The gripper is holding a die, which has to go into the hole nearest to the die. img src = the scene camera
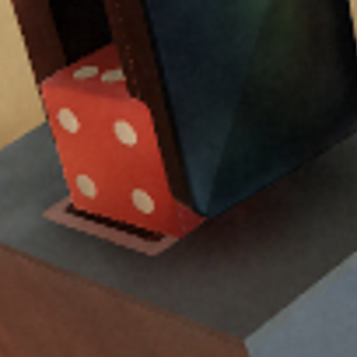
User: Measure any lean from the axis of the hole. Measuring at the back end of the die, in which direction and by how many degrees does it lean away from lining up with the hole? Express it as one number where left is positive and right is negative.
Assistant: -3°

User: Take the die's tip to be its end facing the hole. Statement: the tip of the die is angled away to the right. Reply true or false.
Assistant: false

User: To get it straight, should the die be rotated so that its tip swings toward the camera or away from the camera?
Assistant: Toward the camera

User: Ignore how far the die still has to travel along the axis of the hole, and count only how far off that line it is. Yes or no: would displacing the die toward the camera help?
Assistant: No

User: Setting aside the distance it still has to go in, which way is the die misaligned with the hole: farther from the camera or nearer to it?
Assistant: Nearer

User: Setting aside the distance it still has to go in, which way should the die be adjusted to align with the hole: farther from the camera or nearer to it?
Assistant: Farther

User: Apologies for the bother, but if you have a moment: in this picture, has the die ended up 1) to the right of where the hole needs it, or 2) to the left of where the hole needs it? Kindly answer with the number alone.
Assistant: 1

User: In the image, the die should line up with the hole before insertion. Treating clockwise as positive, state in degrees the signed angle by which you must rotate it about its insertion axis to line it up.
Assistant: +7°

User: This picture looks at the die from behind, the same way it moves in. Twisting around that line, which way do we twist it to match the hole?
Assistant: Clockwise.

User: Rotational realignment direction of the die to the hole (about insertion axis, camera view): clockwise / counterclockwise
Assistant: clockwise
